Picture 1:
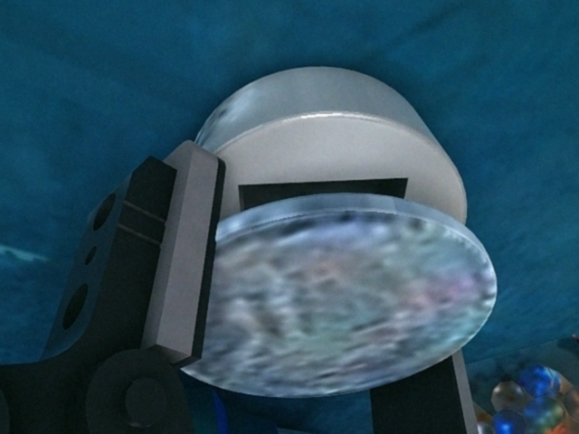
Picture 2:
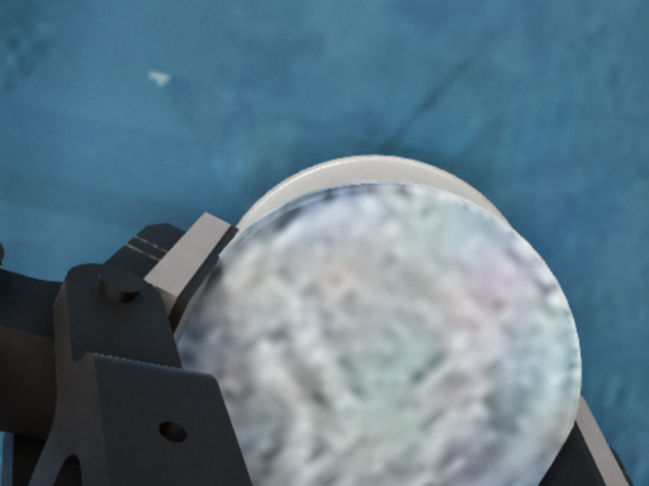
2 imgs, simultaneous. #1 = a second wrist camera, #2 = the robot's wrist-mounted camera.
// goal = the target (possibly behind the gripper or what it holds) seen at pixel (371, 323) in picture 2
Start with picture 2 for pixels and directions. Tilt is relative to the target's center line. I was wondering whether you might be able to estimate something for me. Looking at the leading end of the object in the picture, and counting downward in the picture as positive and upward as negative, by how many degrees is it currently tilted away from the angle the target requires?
-5°
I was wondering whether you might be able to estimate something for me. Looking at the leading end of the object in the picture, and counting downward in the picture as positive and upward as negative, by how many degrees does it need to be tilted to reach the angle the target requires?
+5°
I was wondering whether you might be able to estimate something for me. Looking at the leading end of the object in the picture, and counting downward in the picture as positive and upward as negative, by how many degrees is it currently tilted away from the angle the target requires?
-5°
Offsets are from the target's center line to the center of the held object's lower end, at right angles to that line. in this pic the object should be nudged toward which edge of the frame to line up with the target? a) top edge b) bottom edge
a
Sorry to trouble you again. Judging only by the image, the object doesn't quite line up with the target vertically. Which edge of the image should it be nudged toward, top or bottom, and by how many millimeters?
Top, 5.8 mm
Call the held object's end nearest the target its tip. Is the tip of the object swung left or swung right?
It's swung left.
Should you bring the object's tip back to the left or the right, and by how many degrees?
The right, 2°
